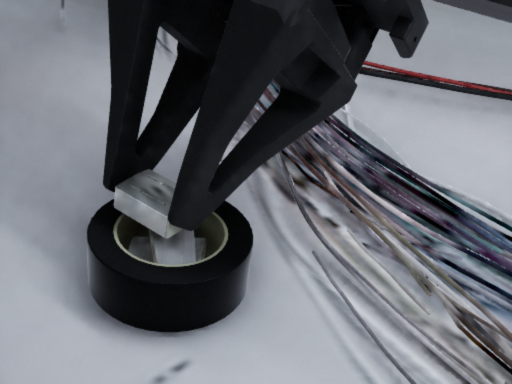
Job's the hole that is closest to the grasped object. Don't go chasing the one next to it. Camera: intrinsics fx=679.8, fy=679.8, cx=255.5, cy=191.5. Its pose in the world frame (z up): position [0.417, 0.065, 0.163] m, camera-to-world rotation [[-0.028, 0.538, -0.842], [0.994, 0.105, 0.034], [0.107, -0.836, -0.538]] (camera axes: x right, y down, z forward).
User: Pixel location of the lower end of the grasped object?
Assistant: (155, 212)

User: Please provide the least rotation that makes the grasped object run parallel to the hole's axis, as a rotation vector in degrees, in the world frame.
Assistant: [4, 5, 0]

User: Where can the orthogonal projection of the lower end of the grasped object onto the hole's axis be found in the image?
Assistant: (171, 221)

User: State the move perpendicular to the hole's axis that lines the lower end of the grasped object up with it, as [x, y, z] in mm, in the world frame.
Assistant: [4.2, 6.5, 0.0]

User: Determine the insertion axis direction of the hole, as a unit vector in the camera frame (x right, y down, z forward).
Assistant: [-0.11, 0.84, 0.54]

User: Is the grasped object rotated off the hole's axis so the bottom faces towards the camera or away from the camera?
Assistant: Towards

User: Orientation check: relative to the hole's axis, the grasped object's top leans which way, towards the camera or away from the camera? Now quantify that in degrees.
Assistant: 5° away

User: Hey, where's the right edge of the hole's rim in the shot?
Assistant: (225, 232)

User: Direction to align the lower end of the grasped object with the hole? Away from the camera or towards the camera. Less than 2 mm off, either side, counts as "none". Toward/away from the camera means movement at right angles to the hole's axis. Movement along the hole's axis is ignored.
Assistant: Towards

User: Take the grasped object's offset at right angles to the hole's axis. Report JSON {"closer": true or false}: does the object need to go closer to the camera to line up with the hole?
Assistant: {"closer": true}

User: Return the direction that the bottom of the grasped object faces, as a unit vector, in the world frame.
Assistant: [0.09, -0.07, -0.99]

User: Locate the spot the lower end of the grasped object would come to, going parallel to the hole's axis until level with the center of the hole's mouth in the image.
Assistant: (154, 221)

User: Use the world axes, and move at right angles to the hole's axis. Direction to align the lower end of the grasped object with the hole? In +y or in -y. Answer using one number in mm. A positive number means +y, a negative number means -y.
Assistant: +6.5

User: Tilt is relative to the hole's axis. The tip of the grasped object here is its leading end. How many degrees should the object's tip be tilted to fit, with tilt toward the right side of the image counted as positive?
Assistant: 5°

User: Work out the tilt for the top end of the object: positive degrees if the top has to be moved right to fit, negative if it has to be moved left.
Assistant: -5°

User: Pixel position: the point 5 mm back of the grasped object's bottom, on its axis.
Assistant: (156, 200)

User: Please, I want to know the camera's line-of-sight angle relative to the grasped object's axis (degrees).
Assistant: 60

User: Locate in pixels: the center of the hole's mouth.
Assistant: (171, 230)

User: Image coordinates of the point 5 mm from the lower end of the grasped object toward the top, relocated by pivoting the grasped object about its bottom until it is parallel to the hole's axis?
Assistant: (155, 200)

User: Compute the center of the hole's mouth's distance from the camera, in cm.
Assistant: 23.8 cm
